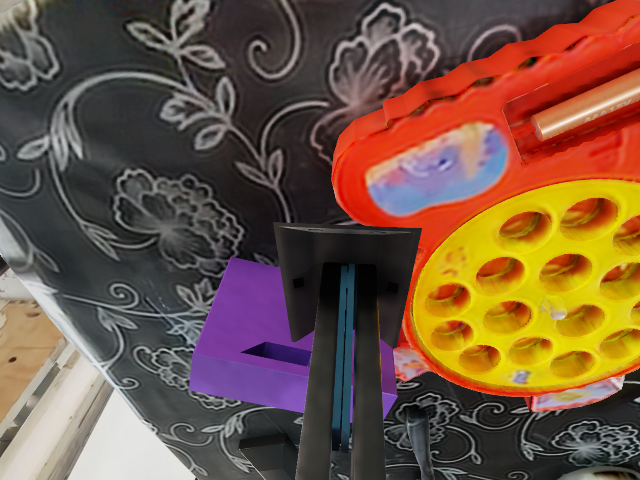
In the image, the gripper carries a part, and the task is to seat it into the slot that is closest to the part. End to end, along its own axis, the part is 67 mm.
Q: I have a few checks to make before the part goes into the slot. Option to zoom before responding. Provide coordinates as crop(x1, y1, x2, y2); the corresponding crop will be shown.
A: crop(160, 90, 540, 470)
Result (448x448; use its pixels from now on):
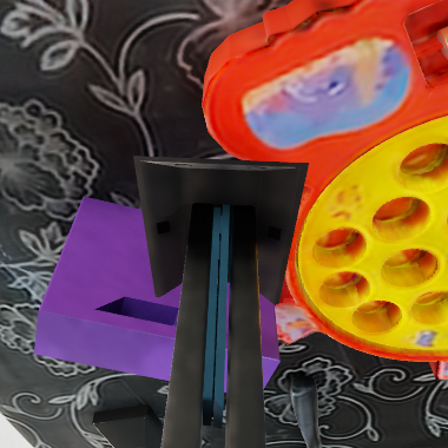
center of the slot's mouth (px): [150, 311]
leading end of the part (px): [217, 290]
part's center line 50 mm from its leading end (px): [219, 193]
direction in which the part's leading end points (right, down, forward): [0.03, 0.68, 0.73]
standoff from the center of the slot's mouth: 27.8 mm
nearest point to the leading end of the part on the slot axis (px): [166, 261]
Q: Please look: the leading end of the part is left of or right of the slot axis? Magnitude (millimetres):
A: right, 19.7 mm
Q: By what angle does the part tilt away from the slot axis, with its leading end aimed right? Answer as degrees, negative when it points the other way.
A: 12
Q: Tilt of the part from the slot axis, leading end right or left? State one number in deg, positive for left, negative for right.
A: -12
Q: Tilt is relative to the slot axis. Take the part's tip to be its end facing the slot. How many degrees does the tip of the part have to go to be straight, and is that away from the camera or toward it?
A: 15°, toward the camera
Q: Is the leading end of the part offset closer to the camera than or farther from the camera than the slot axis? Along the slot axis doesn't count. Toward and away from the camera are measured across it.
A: closer
